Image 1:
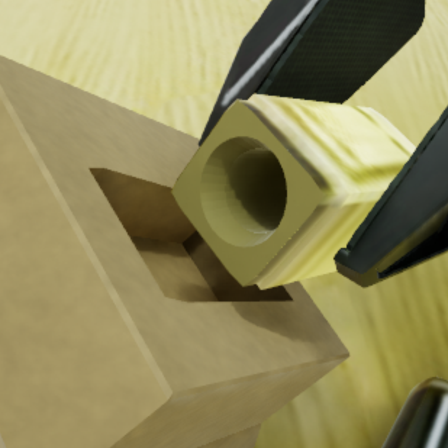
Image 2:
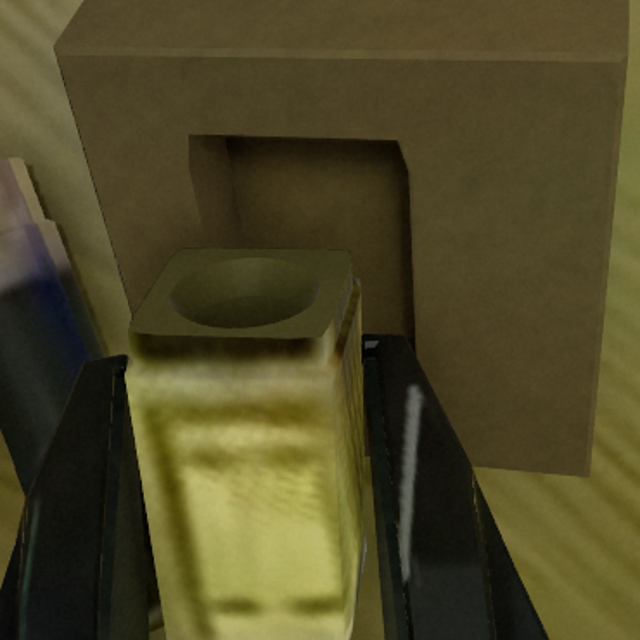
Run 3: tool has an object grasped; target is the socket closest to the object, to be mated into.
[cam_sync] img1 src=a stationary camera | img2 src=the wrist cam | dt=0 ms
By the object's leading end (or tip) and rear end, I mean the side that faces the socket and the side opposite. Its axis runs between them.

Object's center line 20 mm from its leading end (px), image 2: [244, 502]
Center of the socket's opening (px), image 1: [203, 241]
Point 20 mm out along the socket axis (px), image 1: [293, 160]
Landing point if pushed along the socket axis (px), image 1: [243, 261]
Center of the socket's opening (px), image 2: [312, 284]
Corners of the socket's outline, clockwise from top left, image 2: [181, 133], [406, 140], [423, 412], [239, 396]
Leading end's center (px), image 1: [280, 230]
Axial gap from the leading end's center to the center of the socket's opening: 9 mm
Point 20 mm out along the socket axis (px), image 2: [274, 413]
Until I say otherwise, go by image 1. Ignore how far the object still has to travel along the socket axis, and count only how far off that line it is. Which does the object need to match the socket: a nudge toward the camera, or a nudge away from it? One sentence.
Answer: It needs a nudge toward the camera.
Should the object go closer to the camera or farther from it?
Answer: Closer
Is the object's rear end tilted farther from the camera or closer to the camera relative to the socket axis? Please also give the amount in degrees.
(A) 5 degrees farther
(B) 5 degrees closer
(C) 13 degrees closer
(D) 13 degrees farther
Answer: C
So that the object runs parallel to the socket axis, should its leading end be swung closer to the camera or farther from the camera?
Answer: Closer
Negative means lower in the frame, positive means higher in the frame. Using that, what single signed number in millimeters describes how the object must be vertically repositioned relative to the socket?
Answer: +7 mm
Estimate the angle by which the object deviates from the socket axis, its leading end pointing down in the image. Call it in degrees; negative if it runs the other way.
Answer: +9
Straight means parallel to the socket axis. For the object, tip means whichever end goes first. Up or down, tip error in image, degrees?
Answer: Down 9°
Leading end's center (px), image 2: [277, 397]
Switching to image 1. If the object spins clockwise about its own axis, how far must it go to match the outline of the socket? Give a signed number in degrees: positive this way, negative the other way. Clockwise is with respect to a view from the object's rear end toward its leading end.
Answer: 0
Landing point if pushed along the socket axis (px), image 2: [292, 344]
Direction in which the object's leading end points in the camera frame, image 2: [0.17, -0.47, 0.86]
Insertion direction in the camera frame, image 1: [-0.71, 0.64, 0.28]
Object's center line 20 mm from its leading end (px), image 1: [351, 143]
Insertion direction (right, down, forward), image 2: [0.22, -0.68, 0.70]
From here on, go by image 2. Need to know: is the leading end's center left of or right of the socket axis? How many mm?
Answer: 0 mm
